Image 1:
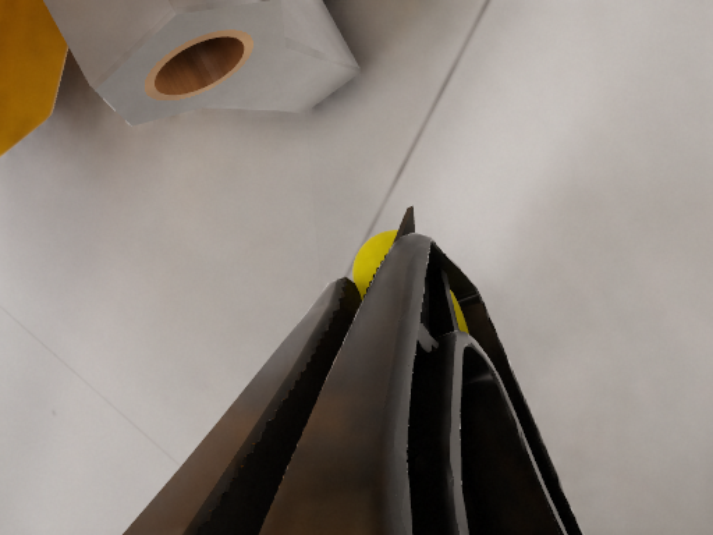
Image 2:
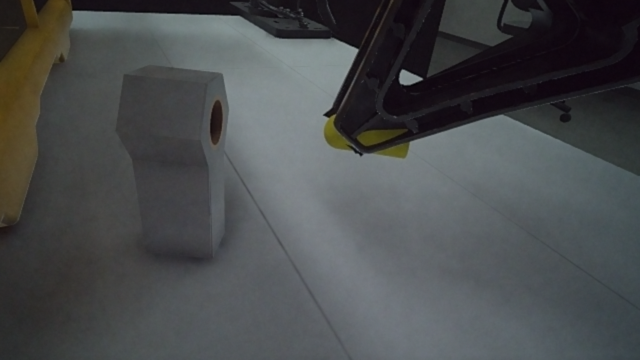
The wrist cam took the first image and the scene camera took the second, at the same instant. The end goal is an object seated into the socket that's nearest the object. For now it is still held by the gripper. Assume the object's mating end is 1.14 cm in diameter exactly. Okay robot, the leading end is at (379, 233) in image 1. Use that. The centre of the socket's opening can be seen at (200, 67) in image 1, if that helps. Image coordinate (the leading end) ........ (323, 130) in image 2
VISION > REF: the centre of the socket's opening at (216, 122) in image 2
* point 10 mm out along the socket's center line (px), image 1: (238, 136)
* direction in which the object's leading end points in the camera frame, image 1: [-0.39, -0.92, 0.03]
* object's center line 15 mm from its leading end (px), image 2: (374, 134)
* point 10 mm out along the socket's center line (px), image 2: (253, 126)
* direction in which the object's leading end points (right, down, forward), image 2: [-0.99, -0.09, 0.08]
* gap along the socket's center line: 29.2 mm
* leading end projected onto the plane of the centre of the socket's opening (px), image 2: (225, 119)
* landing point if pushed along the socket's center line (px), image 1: (263, 23)

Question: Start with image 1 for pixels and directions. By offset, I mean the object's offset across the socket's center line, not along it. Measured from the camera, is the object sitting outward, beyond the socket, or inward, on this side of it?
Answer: Inward

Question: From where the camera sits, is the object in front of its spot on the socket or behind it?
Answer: in front

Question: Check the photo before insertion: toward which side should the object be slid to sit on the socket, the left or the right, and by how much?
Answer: The left, 9.4 mm

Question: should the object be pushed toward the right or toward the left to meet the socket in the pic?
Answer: toward the left

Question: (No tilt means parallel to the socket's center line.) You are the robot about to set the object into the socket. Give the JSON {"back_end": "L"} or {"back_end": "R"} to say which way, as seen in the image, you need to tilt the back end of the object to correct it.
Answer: {"back_end": "R"}

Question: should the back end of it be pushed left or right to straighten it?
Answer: right
